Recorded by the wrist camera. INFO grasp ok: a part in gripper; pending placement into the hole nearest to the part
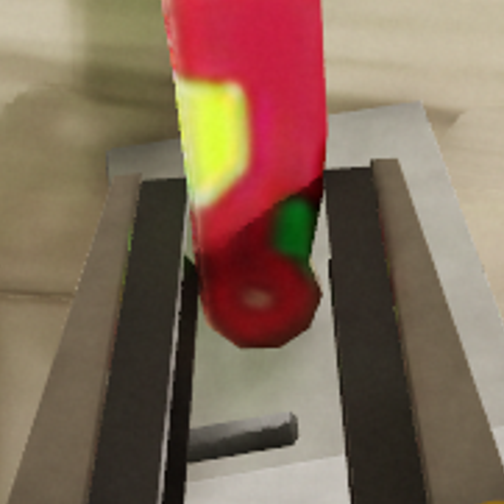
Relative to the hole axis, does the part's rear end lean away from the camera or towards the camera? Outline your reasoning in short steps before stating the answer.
Leading end at (264, 343)
50 mm back along its center line: (245, 90)
If it were straight, that would be at (248, 147)
The difference has a component of 65.0 px away from the camera
At about 5.1 px/mm, that's 65.0 / 5.1 = 12.7 mm
Its rear end leans asin(12.7 / 50) = 15° that way, so its leading end points towards the camera
So: away
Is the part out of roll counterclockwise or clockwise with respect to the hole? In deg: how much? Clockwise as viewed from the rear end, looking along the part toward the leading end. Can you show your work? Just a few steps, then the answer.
Across its leading end, its midline runs from (236, 347) to (292, 340)
Matched to the hole, that would run from (236, 348) to (292, 339)
So it's rolled about 2° clockwise
So: 2° clockwise
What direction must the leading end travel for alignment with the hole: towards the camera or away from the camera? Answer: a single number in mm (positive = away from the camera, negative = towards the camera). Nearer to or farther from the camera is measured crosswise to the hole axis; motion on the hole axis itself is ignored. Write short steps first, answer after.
Leading end at (264, 343), hole at (237, 437)
Gap along the axis ≈ 24.2 mm
Pushed straight in, it lands at (270, 417)
Its miss has a component of 15.8 px away from the camera
Scale that way ≈ 5.26 px/mm
Offset = 15.8 / 5.26 = 3.0 mm
So: -3.0
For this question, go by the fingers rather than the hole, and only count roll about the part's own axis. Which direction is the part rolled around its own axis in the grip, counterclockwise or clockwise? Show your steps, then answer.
Across its leading end, its midline runs from (236, 347) to (292, 340)
Square in the fingers, that would run from (236, 345) to (293, 342)
So it's rolled about 6° counterclockwise
So: counterclockwise
